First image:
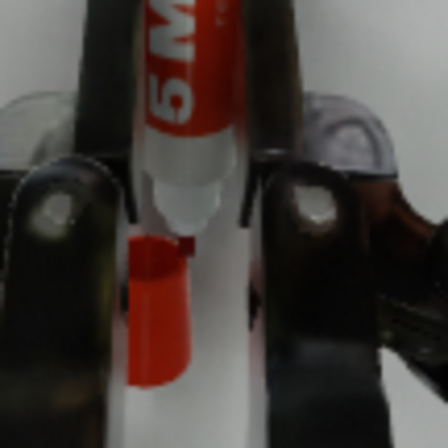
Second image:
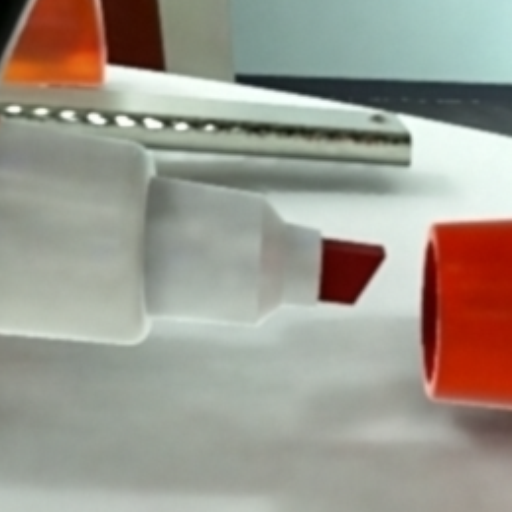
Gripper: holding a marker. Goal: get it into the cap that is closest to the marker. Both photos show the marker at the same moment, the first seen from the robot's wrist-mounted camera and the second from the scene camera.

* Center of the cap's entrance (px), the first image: x=147, y=258
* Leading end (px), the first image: x=186, y=250
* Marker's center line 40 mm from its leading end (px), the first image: x=189, y=60
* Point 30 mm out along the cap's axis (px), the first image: x=148, y=116
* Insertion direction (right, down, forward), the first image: [-0.04, 0.89, 0.46]
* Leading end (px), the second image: x=383, y=267
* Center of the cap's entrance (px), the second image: x=429, y=313
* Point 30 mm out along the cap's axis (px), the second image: x=52, y=300
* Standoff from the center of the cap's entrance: 3 mm
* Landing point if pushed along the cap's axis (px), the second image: x=422, y=269
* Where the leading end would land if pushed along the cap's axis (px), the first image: x=185, y=265

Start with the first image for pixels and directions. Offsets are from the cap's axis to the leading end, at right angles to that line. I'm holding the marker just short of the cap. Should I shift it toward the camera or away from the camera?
I should shift it away from the camera.

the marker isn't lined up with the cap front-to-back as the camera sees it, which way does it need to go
back, away from the camera

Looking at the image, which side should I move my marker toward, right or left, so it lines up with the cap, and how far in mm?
Left, 7 mm

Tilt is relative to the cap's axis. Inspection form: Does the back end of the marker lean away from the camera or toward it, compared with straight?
The back end leans 5° toward the camera.

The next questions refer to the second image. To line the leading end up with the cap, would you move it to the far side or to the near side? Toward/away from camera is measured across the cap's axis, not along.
Near side

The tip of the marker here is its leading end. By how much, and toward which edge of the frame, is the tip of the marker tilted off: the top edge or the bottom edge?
5° toward the bottom edge

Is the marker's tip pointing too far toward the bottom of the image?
Yes
